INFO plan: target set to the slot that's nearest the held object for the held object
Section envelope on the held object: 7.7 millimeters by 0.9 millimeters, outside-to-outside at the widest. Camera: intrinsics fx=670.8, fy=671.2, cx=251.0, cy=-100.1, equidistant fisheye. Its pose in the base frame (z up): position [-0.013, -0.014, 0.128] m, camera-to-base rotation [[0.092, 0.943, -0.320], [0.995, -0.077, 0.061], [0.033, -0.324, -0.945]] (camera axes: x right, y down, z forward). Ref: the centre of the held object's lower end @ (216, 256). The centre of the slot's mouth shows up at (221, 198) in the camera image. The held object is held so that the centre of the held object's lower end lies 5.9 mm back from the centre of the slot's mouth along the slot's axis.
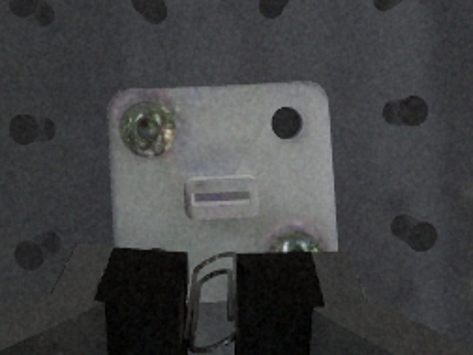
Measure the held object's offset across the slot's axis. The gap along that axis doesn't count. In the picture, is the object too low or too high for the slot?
It's too low in the picture.
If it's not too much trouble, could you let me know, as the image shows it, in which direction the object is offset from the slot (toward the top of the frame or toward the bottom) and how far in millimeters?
Toward the bottom of the frame, 9 mm
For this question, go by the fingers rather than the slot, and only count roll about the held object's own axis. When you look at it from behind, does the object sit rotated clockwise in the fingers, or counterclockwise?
counterclockwise
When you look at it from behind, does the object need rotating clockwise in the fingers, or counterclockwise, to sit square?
clockwise
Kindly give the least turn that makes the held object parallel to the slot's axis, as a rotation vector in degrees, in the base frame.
[-1, -7, 0]
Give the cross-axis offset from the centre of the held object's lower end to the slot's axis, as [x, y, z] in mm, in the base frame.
[-9.0, 1.6, 0.0]
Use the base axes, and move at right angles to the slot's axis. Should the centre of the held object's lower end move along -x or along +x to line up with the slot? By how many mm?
9 mm -x
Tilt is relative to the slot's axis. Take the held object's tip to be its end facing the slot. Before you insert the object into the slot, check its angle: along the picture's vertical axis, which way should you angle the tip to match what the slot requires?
Down
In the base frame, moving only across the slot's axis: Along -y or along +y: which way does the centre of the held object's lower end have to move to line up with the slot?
+y
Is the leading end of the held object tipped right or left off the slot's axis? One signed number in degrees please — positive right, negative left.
0
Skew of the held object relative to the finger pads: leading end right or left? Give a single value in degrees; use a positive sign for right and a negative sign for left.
0
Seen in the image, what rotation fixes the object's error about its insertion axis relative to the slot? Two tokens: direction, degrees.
clockwise 21
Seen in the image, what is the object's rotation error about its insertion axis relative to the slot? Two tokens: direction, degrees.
anticlockwise 21
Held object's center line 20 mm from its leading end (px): (212, 303)
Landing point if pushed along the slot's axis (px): (216, 250)
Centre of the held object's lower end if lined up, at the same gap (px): (220, 202)
